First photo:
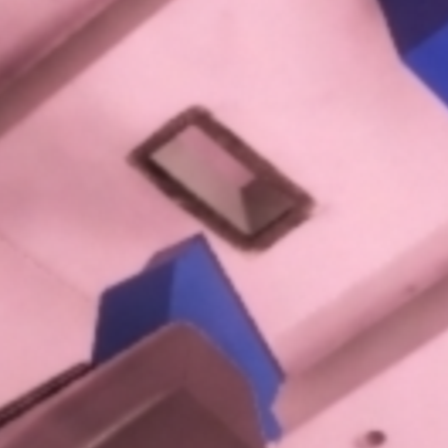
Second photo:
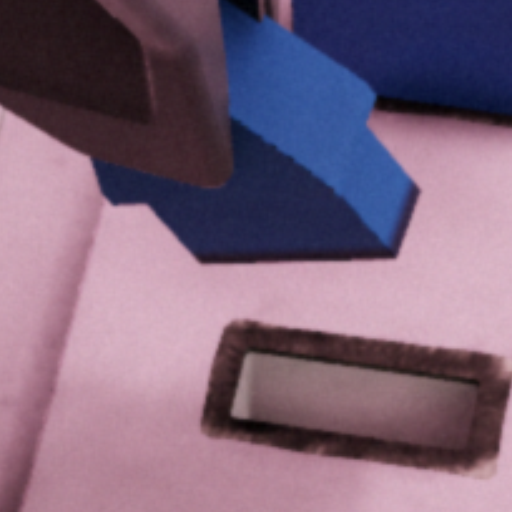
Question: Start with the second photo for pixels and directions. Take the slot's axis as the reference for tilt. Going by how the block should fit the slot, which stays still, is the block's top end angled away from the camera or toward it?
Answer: The top end is angled 2 degrees away from the camera.
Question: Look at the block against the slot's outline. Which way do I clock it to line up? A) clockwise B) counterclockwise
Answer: B
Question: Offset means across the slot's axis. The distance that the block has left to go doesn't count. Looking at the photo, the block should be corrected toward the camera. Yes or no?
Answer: No
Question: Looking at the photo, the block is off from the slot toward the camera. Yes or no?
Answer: Yes
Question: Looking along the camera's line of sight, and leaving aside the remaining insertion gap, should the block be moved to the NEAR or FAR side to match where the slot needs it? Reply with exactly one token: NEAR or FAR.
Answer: FAR
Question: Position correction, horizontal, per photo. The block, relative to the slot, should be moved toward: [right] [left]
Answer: Right
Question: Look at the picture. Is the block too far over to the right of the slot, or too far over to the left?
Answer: left
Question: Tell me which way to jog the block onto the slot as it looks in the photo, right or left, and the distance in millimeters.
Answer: Right, 3.3 millimeters
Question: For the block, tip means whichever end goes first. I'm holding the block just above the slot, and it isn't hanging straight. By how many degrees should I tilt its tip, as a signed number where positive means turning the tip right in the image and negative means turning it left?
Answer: -28°
